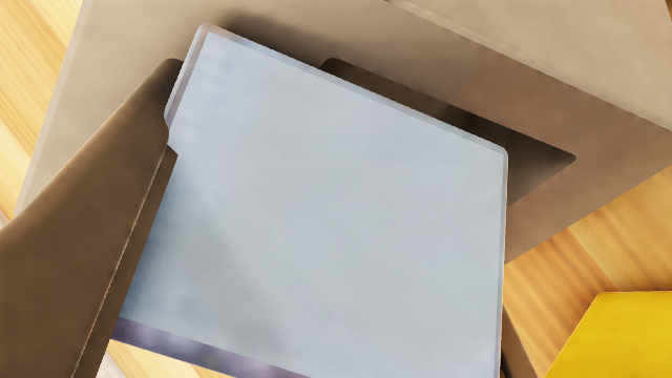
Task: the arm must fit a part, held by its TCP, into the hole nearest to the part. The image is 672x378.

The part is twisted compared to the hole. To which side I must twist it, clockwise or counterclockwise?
Clockwise

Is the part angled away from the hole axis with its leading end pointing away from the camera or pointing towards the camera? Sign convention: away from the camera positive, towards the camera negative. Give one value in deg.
1

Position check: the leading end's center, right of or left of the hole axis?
left

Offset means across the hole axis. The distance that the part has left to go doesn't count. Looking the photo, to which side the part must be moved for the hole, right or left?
Right

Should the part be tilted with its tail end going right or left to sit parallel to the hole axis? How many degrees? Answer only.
right, 8°

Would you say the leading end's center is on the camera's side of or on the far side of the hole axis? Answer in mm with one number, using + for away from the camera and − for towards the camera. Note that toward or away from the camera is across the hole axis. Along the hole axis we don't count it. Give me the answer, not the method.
-8.2

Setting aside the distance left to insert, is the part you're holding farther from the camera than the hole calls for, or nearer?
Nearer

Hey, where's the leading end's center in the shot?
(310, 160)

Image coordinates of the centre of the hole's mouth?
(385, 181)

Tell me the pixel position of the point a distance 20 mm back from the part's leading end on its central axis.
(264, 342)

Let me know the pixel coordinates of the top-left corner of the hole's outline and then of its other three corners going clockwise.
(329, 55), (580, 157), (423, 265), (213, 203)

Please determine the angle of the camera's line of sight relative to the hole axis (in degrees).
56°

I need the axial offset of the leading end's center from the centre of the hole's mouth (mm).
3.1 mm

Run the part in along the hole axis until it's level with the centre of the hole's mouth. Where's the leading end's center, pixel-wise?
(312, 136)
